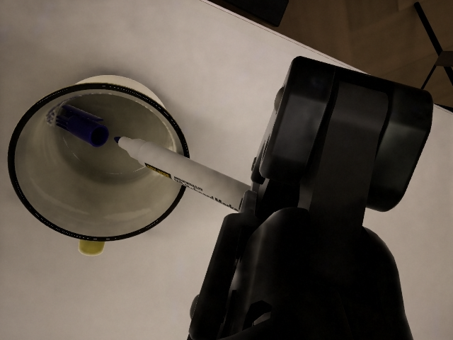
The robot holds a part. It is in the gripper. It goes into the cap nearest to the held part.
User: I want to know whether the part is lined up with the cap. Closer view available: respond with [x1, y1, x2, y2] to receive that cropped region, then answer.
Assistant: [60, 70, 160, 170]
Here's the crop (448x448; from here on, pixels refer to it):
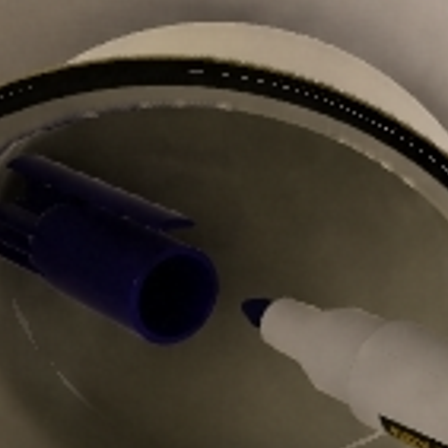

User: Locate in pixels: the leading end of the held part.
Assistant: (244, 304)

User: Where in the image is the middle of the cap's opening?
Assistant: (176, 296)

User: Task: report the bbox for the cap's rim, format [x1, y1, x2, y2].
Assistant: [138, 254, 212, 337]

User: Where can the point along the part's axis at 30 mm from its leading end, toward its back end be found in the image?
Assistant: (397, 376)

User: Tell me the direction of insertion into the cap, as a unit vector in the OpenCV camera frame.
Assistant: [-0.83, -0.37, 0.43]

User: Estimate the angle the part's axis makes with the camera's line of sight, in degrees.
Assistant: 45 degrees

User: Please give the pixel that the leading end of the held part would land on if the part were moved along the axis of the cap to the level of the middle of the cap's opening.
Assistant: (160, 263)

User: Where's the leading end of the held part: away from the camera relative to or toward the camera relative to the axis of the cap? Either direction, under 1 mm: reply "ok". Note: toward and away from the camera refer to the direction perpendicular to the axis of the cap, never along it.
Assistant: toward

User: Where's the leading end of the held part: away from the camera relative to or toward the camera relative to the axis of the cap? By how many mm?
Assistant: toward, 5 mm
